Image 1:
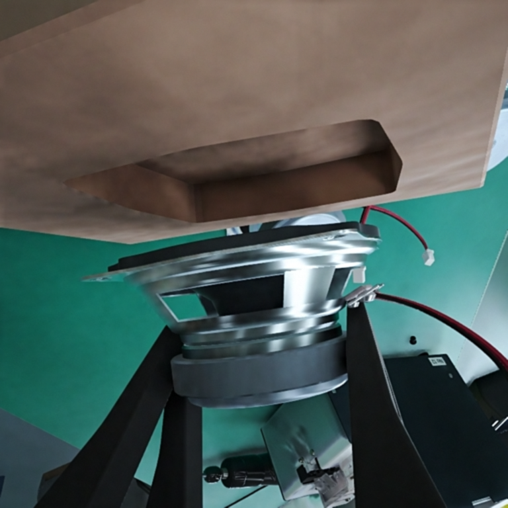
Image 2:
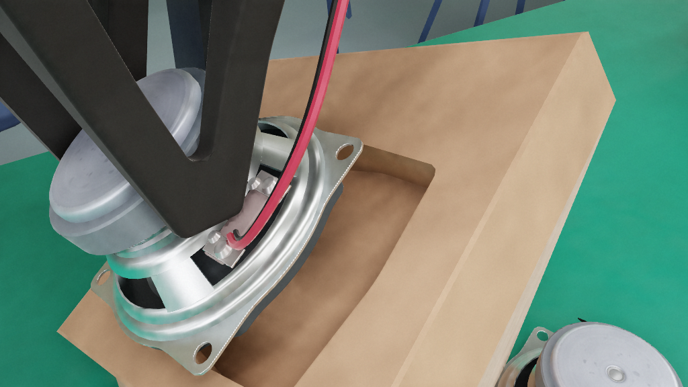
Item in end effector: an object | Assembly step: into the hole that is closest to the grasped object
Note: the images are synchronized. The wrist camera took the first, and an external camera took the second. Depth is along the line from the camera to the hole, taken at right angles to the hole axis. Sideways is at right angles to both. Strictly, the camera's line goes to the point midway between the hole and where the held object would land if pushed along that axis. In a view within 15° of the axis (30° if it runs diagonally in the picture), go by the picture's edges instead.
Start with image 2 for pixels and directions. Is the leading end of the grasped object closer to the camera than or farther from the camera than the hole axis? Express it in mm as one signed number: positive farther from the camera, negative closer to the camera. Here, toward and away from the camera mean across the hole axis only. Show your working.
Image 2: leading end at [223, 226], hole at [283, 245]
Image 1: leading end at [248, 250], hole at [254, 188]
Let g be the gap along the axis, d the offset away from image 2's camera, and s the offset downward in image 2
s ≈ 6.8 mm
In image 2 it looks 13.9 mm out along the axis: 0.82 g + 0.58 d - 0.01 s = 13.9
In image 1 it looks -3.0 mm across the axis (right is positive): -0.99 d + 0.11 s = -3.0
Solving: g = 14.4 mm, d = 3.8 mm
=> 3.8
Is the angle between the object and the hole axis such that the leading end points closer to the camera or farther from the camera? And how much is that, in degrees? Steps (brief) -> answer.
Leading end at [223, 226]
10 mm back along its center line: [196, 203]
If it were straight, that would be at [196, 202]
The difference has a component of 1.0 px closer to the camera
At about 1.91 px/mm, that's 1.0 / 1.91 = 0.5 mm
Its tail end leans asin(0.5 / 10) = 3° that way, so its leading end points farther from the camera
=> 3° farther
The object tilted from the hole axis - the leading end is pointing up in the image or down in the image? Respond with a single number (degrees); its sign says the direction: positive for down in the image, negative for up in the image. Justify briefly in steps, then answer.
Leading end at [223, 226]
10 mm back along its center line: [196, 203]
If it were straight, that would be at [196, 202]
The difference has a component of 0.8 px down in the image
At about 4.22 px/mm, that's 0.8 / 4.22 = 0.2 mm
Its tail end leans asin(0.2 / 10) = 1° that way, so its leading end points up in the image
=> -1
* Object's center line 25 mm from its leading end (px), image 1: [262, 346]
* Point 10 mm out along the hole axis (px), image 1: [258, 227]
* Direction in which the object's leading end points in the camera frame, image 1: [-0.14, -0.99, 0.10]
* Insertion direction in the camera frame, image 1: [-0.09, -0.99, 0.11]
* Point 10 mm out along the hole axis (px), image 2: [259, 222]
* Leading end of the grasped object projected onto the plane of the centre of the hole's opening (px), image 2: [259, 258]
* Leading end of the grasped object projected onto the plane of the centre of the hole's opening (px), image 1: [244, 196]
